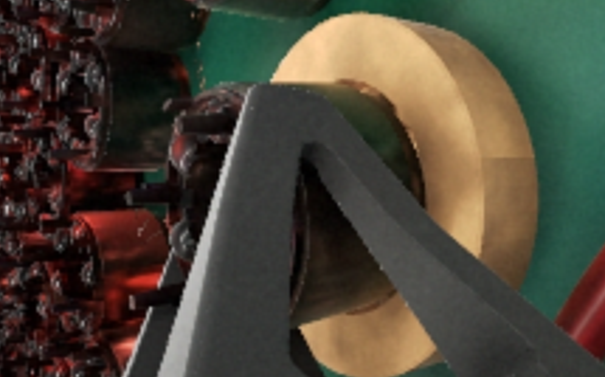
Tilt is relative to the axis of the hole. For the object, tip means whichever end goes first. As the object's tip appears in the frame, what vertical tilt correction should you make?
Tip tilted down

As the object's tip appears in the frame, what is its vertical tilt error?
Tip tilted up

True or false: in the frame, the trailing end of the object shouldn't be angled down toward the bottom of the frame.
True

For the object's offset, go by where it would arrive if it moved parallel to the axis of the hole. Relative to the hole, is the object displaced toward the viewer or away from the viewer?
Toward the viewer
